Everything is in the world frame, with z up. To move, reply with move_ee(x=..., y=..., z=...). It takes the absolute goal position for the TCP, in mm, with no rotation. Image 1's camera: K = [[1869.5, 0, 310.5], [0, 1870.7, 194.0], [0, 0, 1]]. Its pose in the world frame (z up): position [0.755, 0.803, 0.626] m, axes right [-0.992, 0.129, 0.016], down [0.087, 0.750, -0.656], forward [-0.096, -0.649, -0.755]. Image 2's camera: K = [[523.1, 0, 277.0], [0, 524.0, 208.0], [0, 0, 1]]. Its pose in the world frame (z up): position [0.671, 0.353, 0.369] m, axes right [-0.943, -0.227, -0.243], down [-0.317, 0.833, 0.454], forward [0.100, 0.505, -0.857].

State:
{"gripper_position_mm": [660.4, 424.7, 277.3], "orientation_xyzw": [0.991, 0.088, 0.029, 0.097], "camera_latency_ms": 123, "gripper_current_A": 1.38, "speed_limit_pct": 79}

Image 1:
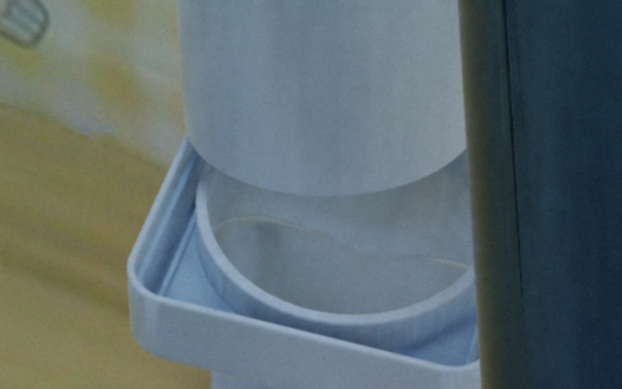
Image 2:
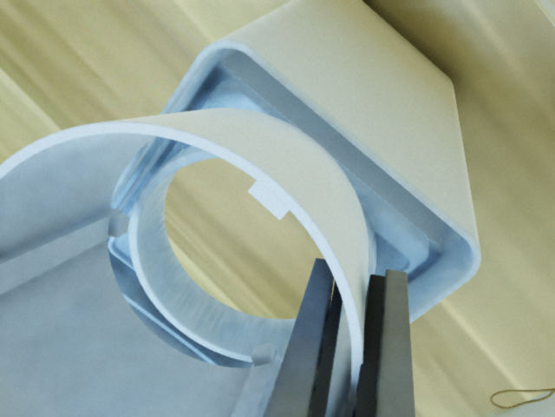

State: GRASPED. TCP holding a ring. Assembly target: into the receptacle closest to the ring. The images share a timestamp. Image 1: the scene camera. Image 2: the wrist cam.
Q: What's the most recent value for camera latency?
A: 123 ms
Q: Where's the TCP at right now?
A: [660.4, 424.7, 277.3]
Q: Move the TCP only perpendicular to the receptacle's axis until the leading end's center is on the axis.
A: move_ee(x=655.0, y=438.2, z=277.3)
